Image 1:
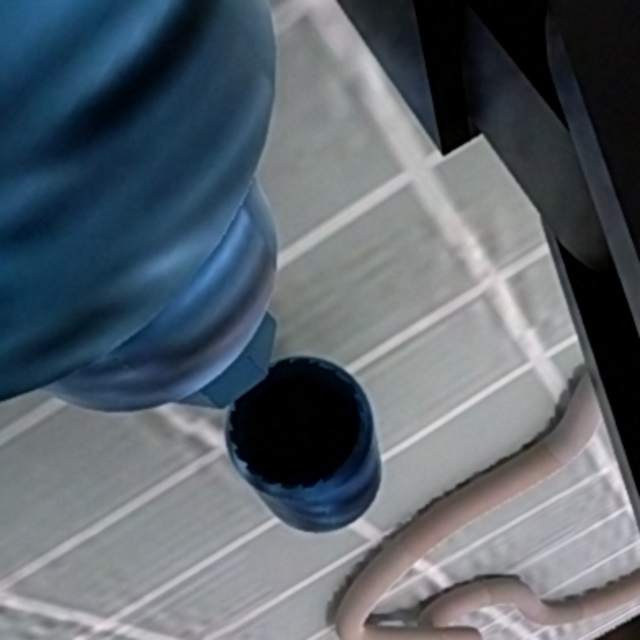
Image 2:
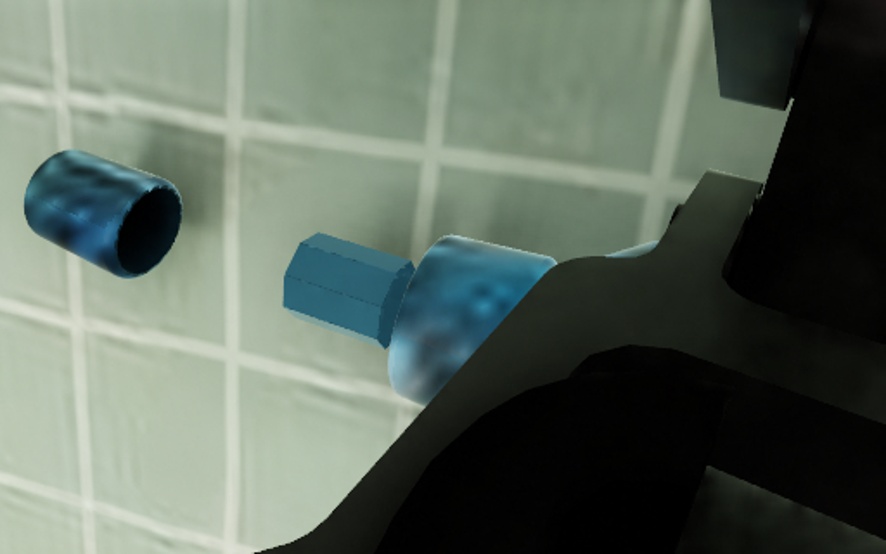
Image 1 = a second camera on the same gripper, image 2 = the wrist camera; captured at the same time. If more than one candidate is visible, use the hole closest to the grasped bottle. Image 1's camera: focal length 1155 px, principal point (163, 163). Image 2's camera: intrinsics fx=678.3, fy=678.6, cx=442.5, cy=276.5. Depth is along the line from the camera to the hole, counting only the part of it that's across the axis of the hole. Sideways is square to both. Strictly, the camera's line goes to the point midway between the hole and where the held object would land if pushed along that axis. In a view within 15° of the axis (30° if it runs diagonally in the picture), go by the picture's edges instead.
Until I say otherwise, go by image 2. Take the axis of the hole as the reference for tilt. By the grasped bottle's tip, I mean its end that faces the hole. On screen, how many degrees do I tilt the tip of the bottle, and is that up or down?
3.9°, up
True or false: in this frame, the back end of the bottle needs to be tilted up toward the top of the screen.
False
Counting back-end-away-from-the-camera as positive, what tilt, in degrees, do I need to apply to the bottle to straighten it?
6.8 degrees
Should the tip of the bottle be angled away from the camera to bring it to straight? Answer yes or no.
no
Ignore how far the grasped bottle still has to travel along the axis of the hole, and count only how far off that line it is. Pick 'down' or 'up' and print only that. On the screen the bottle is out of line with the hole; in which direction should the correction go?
down
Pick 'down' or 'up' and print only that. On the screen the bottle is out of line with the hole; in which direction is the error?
up
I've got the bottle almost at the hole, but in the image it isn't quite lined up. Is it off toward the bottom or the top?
top
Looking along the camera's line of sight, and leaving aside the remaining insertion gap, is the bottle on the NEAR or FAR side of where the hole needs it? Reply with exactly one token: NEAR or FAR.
NEAR
